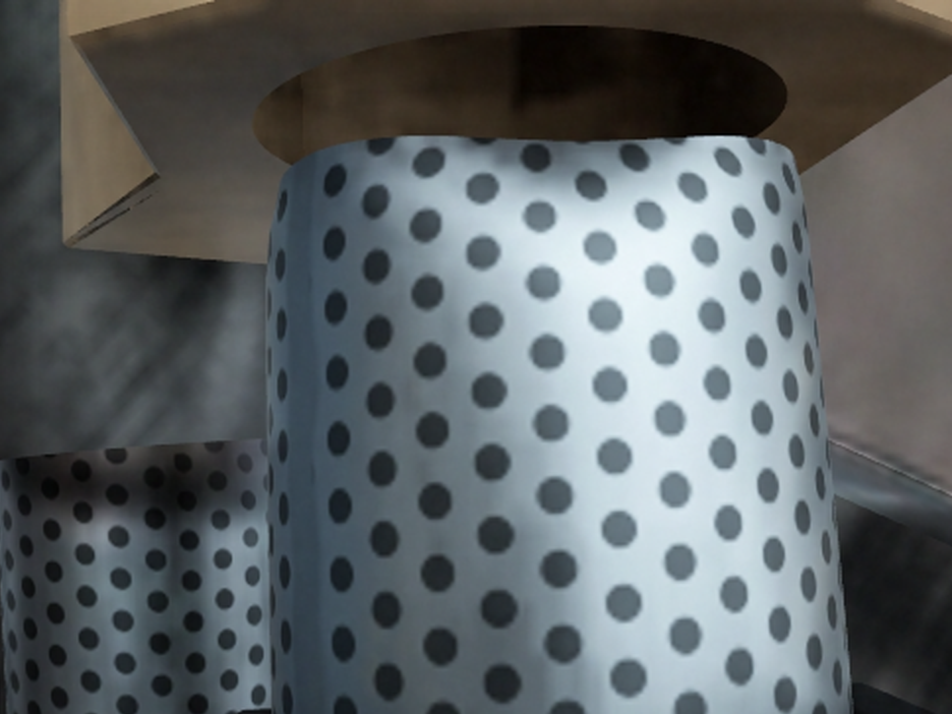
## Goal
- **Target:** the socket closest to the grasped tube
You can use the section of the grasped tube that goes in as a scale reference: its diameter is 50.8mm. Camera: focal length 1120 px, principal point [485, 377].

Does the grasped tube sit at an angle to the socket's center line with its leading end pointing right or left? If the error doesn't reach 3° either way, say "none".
none
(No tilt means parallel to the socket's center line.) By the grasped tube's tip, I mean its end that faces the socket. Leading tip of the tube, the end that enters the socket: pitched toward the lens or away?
Away
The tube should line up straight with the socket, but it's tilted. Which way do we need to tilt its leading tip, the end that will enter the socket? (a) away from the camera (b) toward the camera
b
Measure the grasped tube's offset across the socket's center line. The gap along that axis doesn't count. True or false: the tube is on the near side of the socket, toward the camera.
True
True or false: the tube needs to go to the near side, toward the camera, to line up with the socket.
False
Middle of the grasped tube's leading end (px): [530, 196]
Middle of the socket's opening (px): [518, 128]
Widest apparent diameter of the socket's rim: 535 px
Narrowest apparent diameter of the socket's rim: 165 px
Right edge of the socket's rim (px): [781, 113]
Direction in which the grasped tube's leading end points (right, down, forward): [-0.05, -0.99, 0.11]
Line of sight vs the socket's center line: 73°
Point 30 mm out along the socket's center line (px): [532, 422]
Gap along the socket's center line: 9 mm
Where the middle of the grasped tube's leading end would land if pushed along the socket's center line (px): [526, 107]
